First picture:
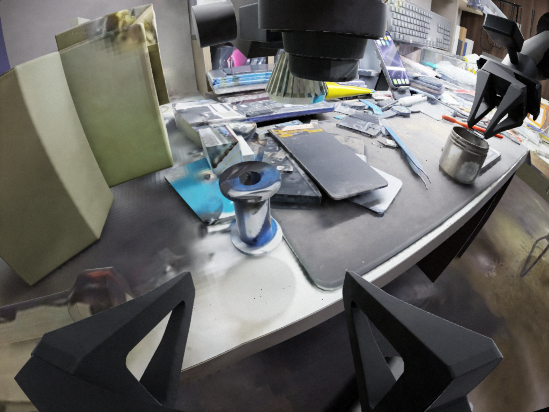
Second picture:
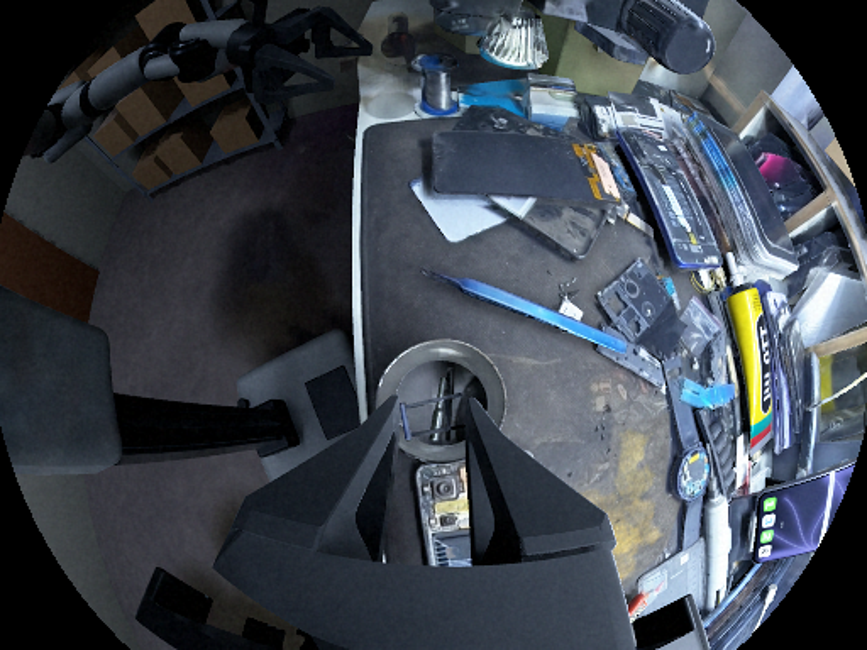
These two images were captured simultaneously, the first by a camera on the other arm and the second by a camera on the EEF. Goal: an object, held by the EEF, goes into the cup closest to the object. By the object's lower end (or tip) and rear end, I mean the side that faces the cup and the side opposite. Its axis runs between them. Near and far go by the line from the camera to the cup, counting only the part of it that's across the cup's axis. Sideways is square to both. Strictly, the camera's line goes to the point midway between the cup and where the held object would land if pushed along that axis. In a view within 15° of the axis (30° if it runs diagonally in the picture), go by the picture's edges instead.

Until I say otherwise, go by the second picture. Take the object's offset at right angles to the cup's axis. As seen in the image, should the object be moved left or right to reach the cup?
Right
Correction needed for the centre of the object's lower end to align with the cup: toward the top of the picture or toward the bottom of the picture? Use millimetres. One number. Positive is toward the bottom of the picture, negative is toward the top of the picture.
-6
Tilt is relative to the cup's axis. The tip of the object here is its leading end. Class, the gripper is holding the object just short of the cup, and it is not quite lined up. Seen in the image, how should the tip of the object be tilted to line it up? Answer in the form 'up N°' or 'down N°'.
up 13°
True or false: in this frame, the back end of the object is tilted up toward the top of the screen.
True
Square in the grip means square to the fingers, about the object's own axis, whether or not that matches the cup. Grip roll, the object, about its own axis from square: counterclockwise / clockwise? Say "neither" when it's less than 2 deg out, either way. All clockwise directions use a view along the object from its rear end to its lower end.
counterclockwise
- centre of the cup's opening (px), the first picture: [471, 136]
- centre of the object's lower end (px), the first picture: [476, 133]
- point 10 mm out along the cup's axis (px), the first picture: [473, 129]
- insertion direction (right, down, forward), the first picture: [0.01, 0.74, 0.68]
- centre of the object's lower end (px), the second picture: [433, 416]
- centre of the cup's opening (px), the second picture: [440, 402]
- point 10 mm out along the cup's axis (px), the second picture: [441, 401]
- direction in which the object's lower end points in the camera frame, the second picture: [0.01, 0.47, 0.88]
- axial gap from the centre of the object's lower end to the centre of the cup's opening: 5 mm
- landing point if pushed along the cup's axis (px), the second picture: [434, 416]
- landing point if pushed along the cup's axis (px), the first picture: [474, 137]
